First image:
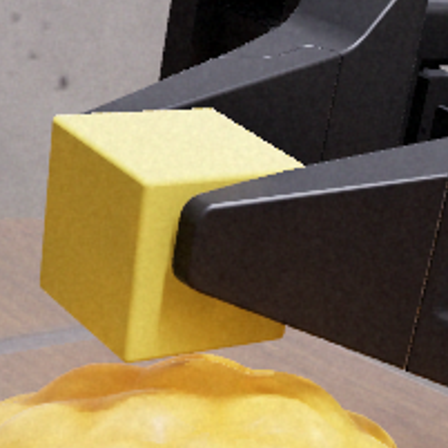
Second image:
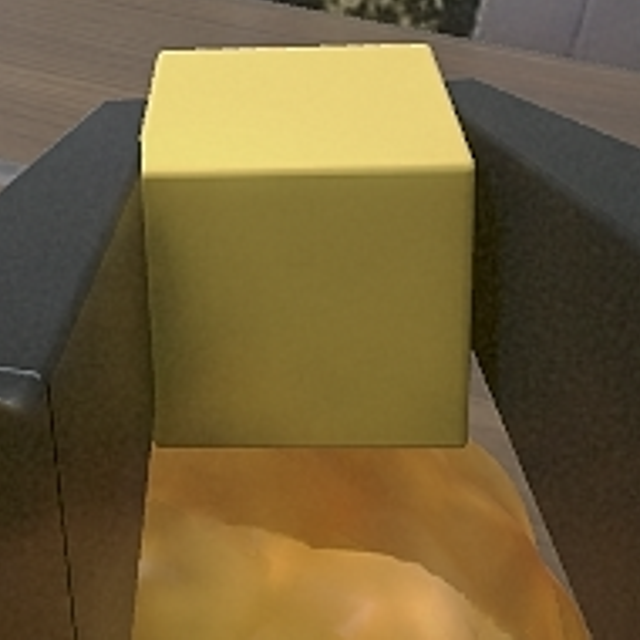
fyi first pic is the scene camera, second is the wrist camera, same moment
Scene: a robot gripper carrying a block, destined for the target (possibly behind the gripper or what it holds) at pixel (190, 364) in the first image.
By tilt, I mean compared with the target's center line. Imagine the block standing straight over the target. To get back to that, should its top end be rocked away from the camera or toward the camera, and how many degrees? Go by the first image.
Away from the camera, 9.2 degrees.
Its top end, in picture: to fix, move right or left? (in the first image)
left
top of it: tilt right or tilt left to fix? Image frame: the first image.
left
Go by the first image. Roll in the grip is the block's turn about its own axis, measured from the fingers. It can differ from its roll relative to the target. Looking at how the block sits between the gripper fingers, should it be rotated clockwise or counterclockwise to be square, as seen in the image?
Counterclockwise
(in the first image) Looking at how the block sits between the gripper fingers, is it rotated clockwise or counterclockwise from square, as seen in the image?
Clockwise
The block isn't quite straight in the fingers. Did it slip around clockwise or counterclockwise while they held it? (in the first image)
It slipped around clockwise, 5.2 degrees.
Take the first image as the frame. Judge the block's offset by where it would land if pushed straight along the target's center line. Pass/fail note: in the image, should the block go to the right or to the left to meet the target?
To the right
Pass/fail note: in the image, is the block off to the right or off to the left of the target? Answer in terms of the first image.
Off to the left
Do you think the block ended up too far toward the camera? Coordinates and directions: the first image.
No
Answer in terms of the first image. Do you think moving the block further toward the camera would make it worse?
No
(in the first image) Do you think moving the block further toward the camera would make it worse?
No
